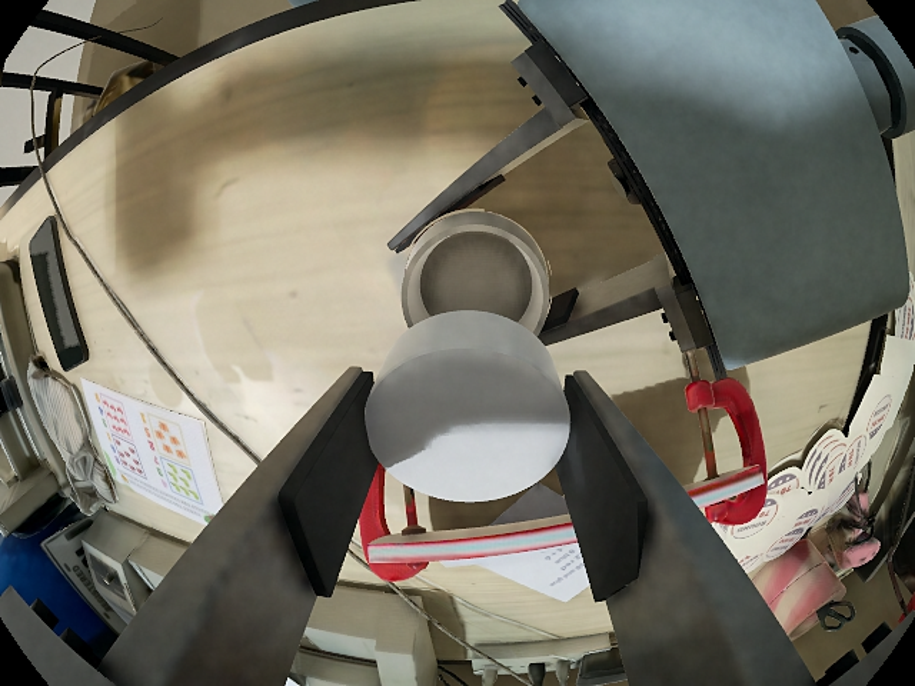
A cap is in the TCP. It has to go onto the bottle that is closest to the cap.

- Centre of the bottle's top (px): (475, 300)
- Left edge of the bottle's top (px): (400, 296)
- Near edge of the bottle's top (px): (478, 223)
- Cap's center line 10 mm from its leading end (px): (467, 415)
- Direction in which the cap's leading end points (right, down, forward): [0.05, -0.46, 0.88]
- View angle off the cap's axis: 36 deg
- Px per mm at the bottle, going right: 3.2
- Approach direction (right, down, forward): [0.05, -0.31, 0.95]

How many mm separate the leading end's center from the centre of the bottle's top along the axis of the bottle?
Unclear from nearly end-on: probably 11 to 24 mm. A side view would help.
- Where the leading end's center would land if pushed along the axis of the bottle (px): (469, 373)
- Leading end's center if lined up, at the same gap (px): (474, 311)

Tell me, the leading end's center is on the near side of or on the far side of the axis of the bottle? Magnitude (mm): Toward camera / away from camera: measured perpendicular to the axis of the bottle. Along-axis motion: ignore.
25 mm to the far side

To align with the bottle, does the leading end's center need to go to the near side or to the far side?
Near side

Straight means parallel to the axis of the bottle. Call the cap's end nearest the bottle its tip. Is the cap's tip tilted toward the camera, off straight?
Yes.

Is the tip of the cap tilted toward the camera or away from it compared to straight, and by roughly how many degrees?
Toward the camera, 9°
